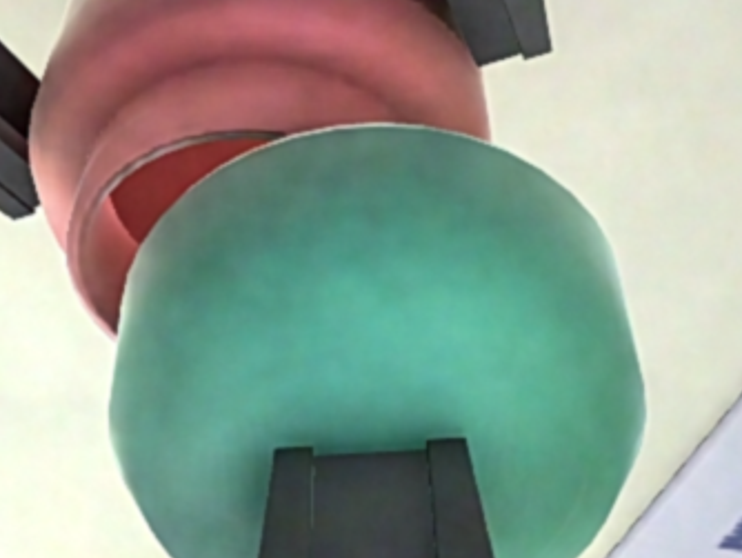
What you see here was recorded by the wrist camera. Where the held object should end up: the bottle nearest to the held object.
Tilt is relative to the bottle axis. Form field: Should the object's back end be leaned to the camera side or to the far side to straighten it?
The back end should be leaned 3.9° to the far side.
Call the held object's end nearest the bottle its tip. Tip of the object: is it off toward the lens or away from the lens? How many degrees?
Away from the lens, 3.9°
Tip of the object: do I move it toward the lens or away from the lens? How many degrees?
Toward the lens, 3.9°
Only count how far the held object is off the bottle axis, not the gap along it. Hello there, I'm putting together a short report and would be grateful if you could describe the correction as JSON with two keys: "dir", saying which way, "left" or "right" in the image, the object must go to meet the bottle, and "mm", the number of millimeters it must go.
{"dir": "left", "mm": 18.4}
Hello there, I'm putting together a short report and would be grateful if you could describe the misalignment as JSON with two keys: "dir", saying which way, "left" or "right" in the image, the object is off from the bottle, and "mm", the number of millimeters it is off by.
{"dir": "right", "mm": 18.4}
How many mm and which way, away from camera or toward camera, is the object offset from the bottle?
2.1 mm away from the camera.
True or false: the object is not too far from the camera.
False
